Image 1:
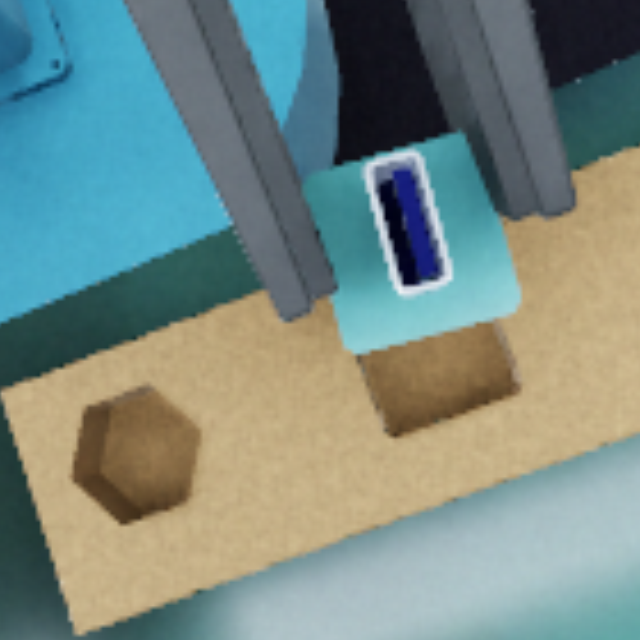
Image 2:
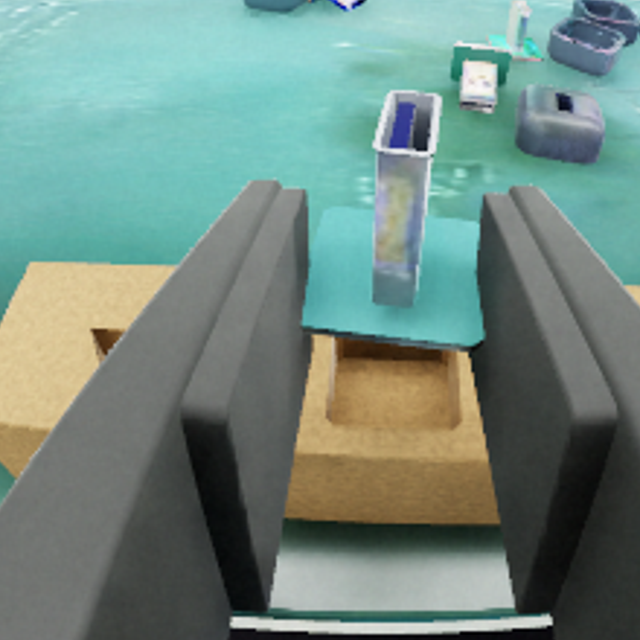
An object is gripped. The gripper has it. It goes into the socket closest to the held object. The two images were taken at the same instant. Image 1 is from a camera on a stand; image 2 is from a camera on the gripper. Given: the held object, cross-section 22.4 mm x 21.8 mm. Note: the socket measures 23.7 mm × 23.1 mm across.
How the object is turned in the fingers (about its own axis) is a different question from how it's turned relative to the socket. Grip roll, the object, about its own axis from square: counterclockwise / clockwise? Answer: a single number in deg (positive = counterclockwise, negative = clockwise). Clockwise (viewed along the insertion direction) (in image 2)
-6
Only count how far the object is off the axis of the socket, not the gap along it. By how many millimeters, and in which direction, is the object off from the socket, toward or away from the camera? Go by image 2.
10.3 mm toward the camera
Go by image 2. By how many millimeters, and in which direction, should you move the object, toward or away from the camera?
10.3 mm away from the camera
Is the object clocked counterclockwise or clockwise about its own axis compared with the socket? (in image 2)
clockwise
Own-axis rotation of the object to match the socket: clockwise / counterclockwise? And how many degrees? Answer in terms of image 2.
counterclockwise, 6°
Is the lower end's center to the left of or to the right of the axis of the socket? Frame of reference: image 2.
left
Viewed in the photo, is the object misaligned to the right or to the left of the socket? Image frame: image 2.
Left
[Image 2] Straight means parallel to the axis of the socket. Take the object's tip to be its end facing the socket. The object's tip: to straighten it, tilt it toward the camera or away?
Away, by 4°.
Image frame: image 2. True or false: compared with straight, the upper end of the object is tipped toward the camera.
False
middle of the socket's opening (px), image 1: (429,344)
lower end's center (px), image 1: (410,244)
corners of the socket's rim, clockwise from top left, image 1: (334,300), (471,247), (527,390), (386,442)
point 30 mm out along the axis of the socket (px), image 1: (429,330)
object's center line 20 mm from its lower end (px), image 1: (411,226)
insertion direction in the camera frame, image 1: [0.12, 0.09, 0.99]
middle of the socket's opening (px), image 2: (394,369)
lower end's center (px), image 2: (394,282)
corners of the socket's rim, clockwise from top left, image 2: (334,315), (455,320), (462,429), (324,424)
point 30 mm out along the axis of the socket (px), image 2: (405,249)
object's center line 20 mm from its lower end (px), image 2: (405,143)
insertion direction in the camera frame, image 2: [-0.05, 0.66, 0.75]
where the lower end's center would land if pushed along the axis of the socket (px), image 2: (384,419)
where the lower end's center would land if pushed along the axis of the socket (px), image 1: (415,279)
